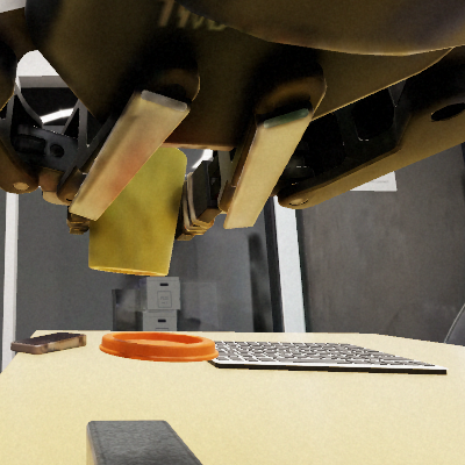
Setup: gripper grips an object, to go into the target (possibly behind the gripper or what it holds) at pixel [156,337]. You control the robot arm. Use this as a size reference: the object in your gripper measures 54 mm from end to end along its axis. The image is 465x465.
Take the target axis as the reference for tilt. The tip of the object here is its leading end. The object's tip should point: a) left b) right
b

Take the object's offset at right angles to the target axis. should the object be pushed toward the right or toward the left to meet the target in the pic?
toward the right

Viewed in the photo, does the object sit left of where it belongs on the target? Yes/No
Yes
